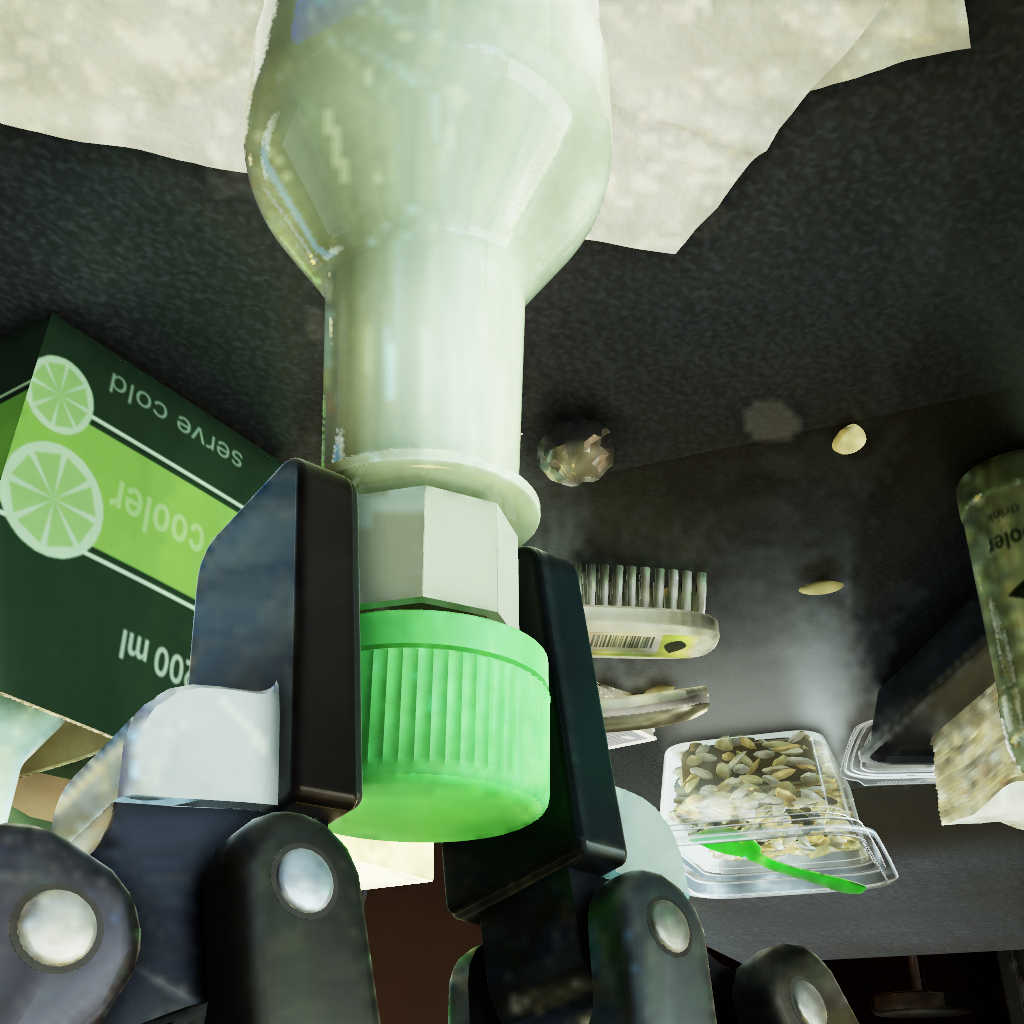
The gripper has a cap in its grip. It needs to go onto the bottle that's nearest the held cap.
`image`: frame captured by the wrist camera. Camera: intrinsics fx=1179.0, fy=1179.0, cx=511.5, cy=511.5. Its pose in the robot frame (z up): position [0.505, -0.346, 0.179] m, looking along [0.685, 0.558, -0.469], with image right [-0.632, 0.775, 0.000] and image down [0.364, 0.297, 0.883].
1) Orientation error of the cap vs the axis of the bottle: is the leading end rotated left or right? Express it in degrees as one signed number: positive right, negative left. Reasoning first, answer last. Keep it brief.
Leading end at (420, 660)
10 mm back along its center line: (416, 755)
If it were straight, that would be at (416, 756)
The difference has a component of 0.3 px left
At about 10.2 px/mm, that's 0.3 / 10.2 = 0.0 mm
Its rear end leans asin(0.0 / 10) = 0° that way
So: 0
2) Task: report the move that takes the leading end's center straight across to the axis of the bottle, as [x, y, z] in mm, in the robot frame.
[-0.2, -0.6, 0.0]
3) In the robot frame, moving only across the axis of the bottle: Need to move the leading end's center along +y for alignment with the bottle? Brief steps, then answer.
Move right ≈ -0.4 mm, along [-0.56, 0.83, 0.00]
Move farther from the camera ≈ -0.5 mm, along [0.83, 0.56, 0.00]
y: -0.4 × 0.83 + -0.5 × 0.56 = -0.6 mm
So: No
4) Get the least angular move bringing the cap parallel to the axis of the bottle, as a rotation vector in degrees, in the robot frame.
[0, 0, 0]
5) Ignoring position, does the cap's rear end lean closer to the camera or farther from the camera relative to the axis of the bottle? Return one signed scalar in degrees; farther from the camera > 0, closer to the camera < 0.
-1
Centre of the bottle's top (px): (417, 638)
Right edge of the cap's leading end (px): (547, 664)
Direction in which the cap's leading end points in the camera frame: [0.00, -0.88, 0.48]
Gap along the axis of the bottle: 2.2 mm
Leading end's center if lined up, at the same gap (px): (416, 658)
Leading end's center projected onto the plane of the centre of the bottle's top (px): (421, 640)
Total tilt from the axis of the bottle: 1°
